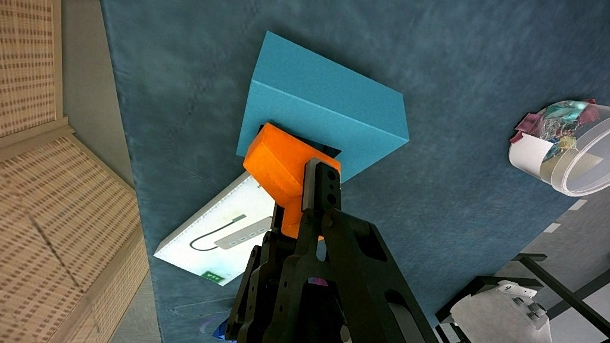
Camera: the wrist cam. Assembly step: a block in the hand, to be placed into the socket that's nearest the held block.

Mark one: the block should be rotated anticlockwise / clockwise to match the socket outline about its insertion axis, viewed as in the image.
anticlockwise
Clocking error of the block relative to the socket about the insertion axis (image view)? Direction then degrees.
CW 11 deg
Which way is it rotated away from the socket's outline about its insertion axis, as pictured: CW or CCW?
CW
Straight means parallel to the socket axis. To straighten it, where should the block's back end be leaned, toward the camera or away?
It should be leaned away from the camera.
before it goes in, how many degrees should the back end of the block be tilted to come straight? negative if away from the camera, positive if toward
-9°
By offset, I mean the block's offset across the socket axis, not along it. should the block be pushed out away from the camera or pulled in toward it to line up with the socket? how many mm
pushed out away from the camera, 7.0 mm
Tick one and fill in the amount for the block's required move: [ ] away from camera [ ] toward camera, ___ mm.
Away from camera, 7.0 mm
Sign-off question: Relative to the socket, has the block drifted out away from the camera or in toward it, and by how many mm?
In toward the camera, 7.0 mm
